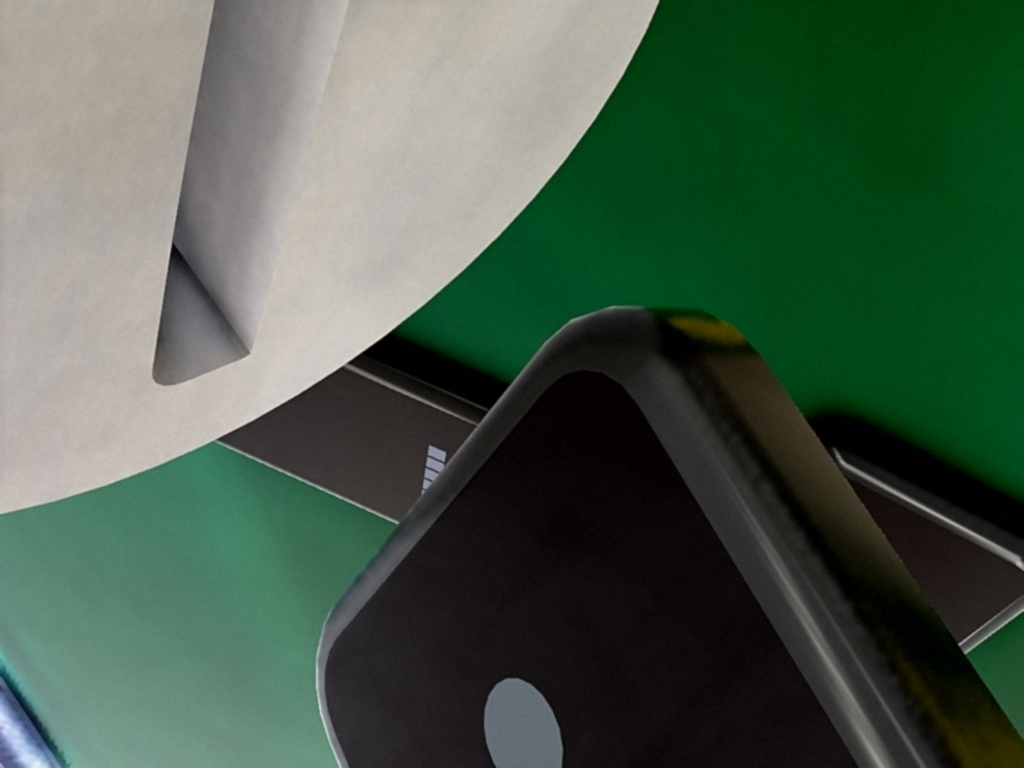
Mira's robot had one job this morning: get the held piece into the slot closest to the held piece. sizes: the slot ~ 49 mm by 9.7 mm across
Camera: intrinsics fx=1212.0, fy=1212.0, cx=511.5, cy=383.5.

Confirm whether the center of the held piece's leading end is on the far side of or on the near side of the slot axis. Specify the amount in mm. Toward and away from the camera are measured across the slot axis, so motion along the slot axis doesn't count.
11.0 mm to the far side
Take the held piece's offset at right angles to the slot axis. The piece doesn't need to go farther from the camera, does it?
No, it doesn't.
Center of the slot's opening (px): (245, 173)
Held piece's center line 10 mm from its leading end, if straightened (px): (541, 592)
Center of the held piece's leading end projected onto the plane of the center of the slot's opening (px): (284, 244)
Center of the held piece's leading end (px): (456, 477)
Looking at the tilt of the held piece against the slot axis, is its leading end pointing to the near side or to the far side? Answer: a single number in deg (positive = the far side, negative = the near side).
9
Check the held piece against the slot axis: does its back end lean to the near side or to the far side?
Near side
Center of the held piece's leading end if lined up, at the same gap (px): (437, 433)
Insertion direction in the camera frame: [-0.59, -0.76, 0.28]
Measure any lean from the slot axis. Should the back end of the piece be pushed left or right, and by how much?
Right, 8°
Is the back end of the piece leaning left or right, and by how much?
Left, 8°
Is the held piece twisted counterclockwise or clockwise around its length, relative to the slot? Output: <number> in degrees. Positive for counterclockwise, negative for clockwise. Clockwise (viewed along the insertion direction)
-14
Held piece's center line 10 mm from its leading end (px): (520, 601)
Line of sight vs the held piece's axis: 67°
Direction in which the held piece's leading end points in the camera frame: [-0.44, -0.79, 0.43]
